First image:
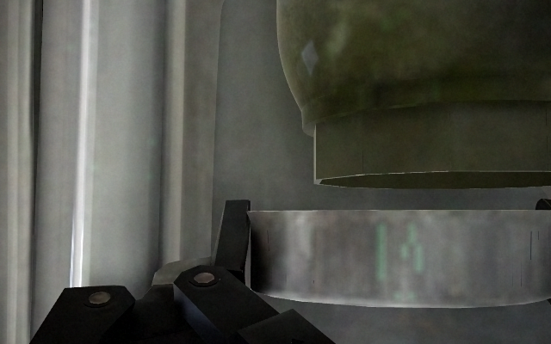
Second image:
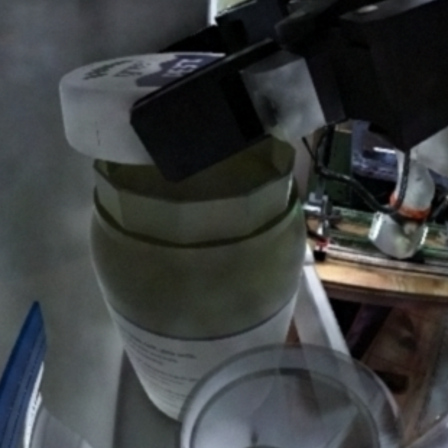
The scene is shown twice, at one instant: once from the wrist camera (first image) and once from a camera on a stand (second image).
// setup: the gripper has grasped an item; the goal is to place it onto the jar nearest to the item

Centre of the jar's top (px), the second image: (194, 146)
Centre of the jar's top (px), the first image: (453, 183)
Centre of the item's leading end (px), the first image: (395, 210)
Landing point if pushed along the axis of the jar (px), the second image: (170, 134)
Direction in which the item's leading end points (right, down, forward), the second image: [-0.03, 0.90, 0.42]
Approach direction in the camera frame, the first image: [0.00, -1.00, 0.07]
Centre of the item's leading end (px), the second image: (169, 117)
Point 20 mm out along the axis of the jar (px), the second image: (192, 87)
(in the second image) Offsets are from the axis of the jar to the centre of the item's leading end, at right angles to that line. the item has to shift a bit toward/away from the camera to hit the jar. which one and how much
toward, 12.2 mm
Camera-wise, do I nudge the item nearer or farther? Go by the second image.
nearer
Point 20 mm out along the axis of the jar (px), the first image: (455, 267)
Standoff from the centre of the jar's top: 6.4 mm
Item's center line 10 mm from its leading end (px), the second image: (168, 90)
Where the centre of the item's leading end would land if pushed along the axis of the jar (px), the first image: (395, 184)
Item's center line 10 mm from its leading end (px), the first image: (396, 250)
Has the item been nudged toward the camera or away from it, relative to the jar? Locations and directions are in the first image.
Away from it
